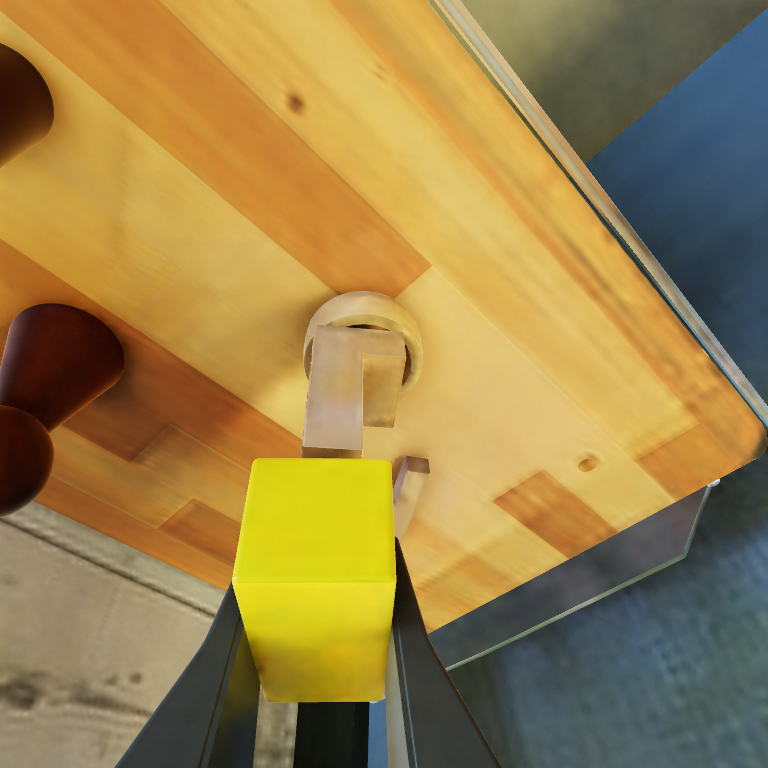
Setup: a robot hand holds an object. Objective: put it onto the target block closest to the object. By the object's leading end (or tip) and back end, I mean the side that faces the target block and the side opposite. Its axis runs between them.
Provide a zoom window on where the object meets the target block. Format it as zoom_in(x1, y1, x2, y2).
zoom_in(90, 300, 470, 680)
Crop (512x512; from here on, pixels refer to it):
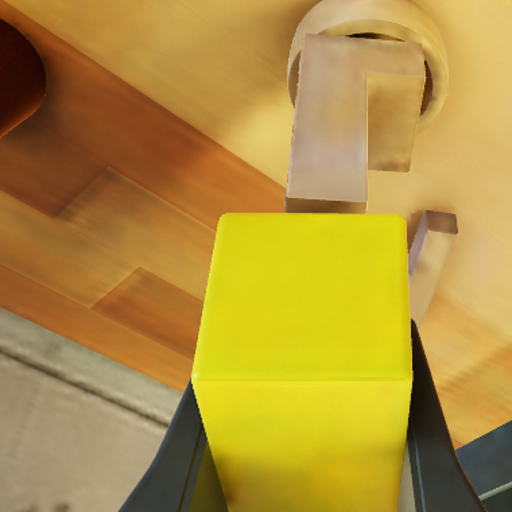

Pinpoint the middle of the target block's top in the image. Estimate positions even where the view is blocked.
(323, 255)

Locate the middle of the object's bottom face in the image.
(318, 315)

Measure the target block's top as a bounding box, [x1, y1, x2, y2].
[281, 198, 369, 306]

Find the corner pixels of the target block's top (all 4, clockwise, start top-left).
(284, 198), (369, 202), (356, 306), (281, 303)

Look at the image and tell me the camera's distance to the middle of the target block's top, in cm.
15.8 cm

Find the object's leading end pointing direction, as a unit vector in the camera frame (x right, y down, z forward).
[-0.02, -0.69, 0.72]

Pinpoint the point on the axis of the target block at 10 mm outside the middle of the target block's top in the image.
(321, 296)

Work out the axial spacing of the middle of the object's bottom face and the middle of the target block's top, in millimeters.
14.3 mm

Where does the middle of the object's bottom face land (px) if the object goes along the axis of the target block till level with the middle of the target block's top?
(321, 256)

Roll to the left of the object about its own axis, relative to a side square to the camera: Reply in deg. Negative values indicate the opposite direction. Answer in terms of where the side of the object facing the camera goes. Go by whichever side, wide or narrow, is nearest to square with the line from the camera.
3

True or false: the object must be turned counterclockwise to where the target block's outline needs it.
False

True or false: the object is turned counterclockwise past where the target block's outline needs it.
True

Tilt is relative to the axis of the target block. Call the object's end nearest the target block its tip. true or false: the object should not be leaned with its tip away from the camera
false

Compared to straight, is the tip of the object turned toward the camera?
Yes

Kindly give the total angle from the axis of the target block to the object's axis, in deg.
6°
